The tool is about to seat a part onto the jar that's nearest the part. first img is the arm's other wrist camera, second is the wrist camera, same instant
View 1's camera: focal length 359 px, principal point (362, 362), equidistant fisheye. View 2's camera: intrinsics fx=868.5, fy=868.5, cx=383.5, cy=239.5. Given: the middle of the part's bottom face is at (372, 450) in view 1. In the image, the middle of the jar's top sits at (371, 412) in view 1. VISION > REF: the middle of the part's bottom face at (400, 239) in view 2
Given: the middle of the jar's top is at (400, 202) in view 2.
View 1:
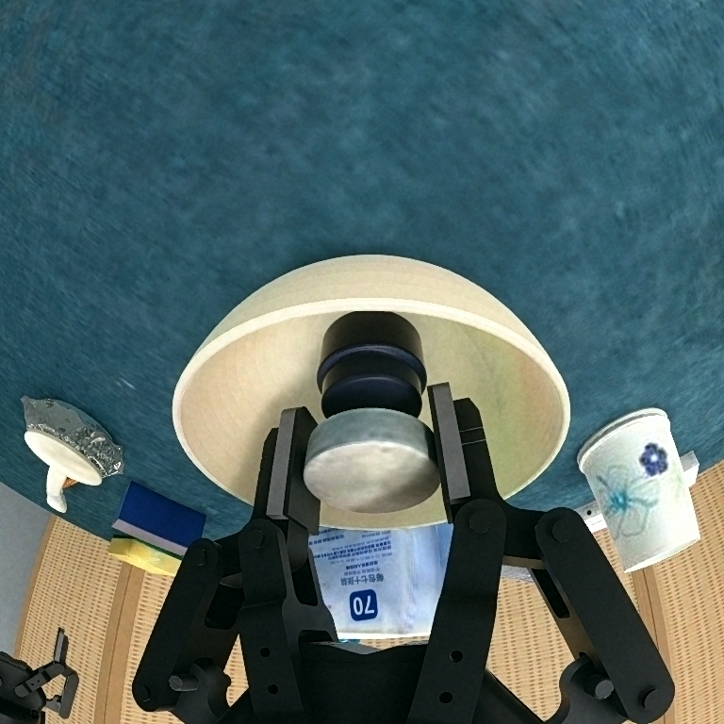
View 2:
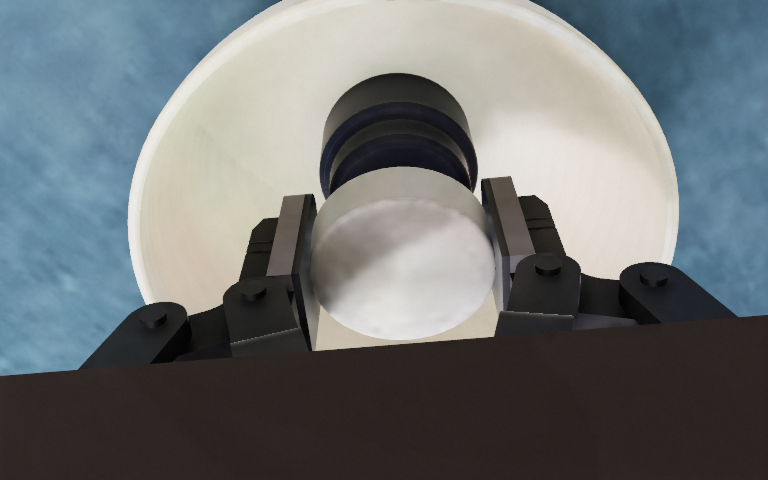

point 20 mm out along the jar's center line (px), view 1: (370, 464)
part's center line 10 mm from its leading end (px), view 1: (372, 477)
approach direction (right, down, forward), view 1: [0.02, -0.70, 0.71]
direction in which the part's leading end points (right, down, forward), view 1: [0.04, -0.64, 0.77]
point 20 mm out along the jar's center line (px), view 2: (404, 249)
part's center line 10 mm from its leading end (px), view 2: (402, 268)
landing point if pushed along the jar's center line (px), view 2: (398, 203)
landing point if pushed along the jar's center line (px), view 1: (373, 411)

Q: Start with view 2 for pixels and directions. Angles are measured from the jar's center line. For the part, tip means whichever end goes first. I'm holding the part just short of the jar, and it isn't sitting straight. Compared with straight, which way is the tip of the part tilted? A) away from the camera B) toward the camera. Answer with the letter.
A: B

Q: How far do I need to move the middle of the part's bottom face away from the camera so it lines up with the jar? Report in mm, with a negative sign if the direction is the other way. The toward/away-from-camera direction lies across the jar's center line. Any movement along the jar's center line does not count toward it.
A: -0.2

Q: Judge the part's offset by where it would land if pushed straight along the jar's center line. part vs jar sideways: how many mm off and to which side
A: 0.6 mm, left

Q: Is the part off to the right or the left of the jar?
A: It's off to the left.
